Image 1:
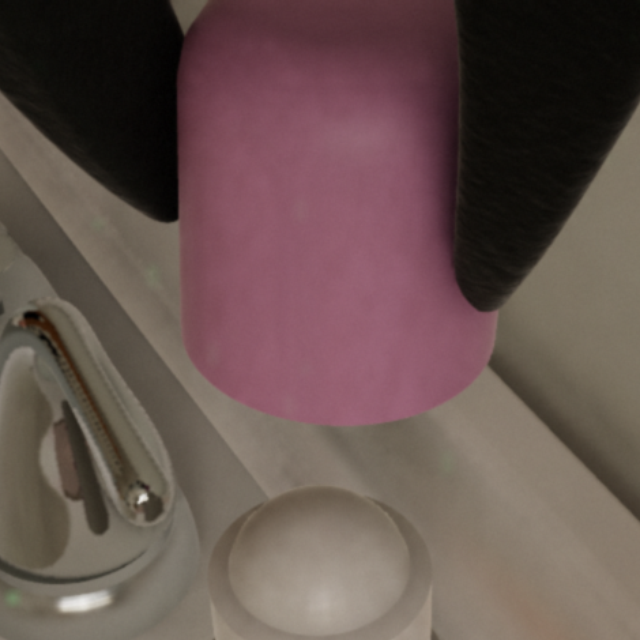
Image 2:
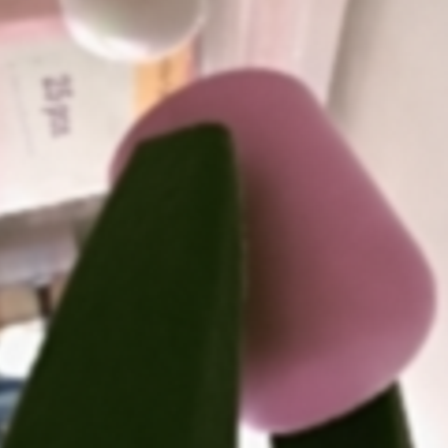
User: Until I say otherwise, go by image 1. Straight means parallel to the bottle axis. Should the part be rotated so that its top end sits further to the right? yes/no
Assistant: no

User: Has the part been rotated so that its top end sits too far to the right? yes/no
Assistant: yes

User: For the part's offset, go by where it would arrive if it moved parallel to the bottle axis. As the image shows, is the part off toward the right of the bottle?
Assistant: Yes

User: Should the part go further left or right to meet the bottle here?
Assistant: left

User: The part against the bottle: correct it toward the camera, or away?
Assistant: toward the camera

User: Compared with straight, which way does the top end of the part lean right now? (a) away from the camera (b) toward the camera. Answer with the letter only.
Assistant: a

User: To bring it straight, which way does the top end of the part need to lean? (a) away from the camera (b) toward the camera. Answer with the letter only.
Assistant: b
